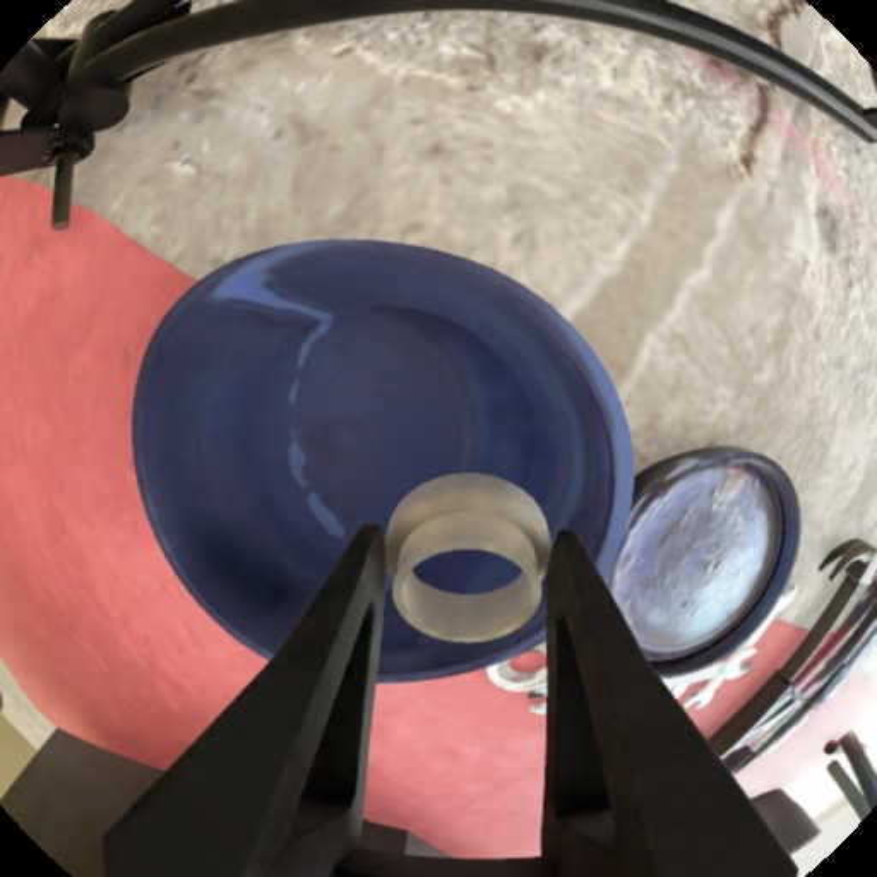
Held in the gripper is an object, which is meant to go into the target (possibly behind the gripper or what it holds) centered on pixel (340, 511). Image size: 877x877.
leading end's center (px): x=467, y=543
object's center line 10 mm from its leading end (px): x=467, y=571
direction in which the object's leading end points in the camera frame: [0.07, -0.39, 0.92]
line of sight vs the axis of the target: 31.6°
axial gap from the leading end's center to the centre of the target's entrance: 5 mm
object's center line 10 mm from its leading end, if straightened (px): x=467, y=567
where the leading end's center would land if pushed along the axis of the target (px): x=467, y=533

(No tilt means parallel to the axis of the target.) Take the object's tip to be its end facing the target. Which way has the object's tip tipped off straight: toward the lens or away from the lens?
Toward the lens, by 7.3°.

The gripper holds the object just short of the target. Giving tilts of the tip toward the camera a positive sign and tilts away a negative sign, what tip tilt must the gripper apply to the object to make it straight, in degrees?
-7.3°
